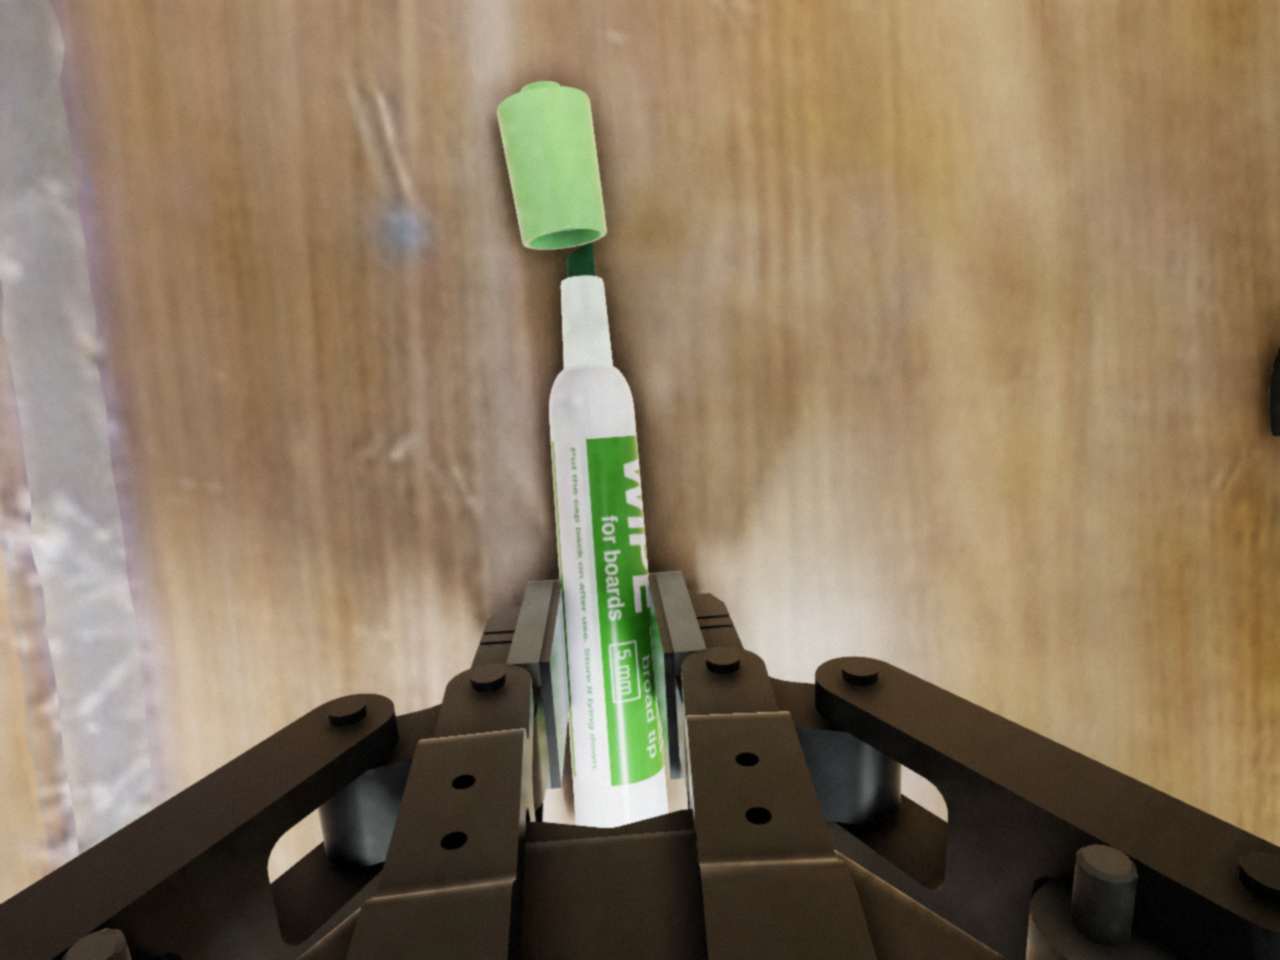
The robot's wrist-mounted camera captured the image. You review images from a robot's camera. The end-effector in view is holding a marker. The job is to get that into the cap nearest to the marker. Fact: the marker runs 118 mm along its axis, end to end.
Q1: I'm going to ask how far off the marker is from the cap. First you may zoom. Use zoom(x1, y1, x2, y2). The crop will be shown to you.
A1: zoom(480, 150, 730, 400)
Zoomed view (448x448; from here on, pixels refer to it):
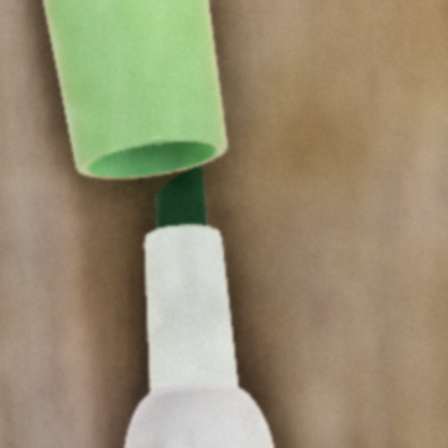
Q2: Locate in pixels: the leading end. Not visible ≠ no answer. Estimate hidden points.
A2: (186, 167)
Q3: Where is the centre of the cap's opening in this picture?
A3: (152, 159)
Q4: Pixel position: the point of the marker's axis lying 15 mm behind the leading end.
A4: (197, 312)
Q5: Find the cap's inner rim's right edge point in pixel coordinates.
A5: (217, 149)
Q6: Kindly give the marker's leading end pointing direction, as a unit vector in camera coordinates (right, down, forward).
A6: [-0.07, -1.00, -0.06]
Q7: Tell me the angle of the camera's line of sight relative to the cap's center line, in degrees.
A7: 77.3 degrees
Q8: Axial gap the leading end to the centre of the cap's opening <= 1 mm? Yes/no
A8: Yes
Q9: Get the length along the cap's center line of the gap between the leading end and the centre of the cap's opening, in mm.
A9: 0.9 mm
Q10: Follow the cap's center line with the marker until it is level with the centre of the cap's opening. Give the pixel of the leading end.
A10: (185, 158)
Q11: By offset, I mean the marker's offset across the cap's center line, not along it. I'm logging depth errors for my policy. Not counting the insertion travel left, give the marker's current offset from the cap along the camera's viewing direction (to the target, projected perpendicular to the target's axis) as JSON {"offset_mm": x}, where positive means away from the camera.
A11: {"offset_mm": 1.9}
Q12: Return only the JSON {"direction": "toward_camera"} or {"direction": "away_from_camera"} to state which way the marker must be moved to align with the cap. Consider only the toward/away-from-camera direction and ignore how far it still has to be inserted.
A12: {"direction": "toward_camera"}
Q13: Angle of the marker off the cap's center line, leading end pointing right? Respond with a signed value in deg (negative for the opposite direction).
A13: 5.1
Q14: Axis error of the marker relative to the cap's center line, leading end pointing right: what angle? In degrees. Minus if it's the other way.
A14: 5.1
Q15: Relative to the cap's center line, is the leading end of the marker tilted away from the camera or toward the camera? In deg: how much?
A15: Away, 1.0 degrees
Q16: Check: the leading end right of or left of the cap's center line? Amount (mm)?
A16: Right, 3.3 mm
